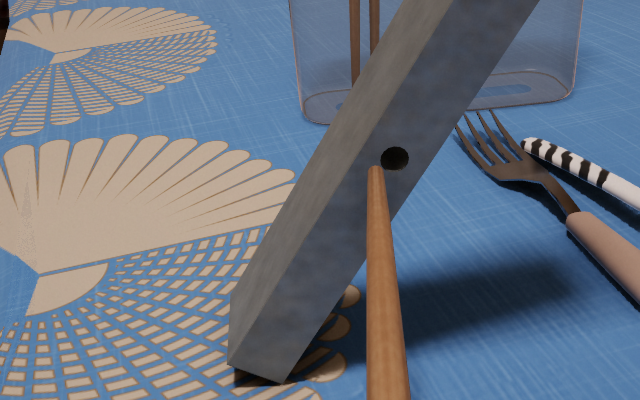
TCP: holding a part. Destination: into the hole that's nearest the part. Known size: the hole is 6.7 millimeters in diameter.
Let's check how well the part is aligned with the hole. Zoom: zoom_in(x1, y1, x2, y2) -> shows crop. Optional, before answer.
zoom_in(320, 130, 430, 240)
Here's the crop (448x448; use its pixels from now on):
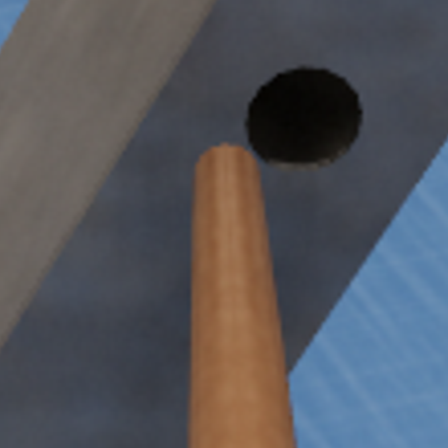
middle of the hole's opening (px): (303, 120)
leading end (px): (226, 168)
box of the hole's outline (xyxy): [245, 66, 362, 172]
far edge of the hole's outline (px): (320, 169)
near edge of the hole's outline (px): (286, 70)
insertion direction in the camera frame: [-0.08, -0.48, 0.87]
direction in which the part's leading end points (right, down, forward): [0.05, -0.40, 0.91]
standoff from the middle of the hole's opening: 4.6 mm
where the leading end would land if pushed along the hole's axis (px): (214, 132)
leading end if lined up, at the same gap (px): (317, 156)

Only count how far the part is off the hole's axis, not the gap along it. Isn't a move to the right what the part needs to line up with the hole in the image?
Yes

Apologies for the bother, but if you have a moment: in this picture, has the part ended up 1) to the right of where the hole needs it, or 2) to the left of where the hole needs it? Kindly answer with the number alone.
2

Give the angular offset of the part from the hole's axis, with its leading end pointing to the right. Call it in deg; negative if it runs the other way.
4.9

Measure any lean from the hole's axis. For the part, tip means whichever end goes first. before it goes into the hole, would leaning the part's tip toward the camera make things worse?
no

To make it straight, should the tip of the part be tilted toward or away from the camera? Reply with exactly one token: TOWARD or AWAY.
TOWARD
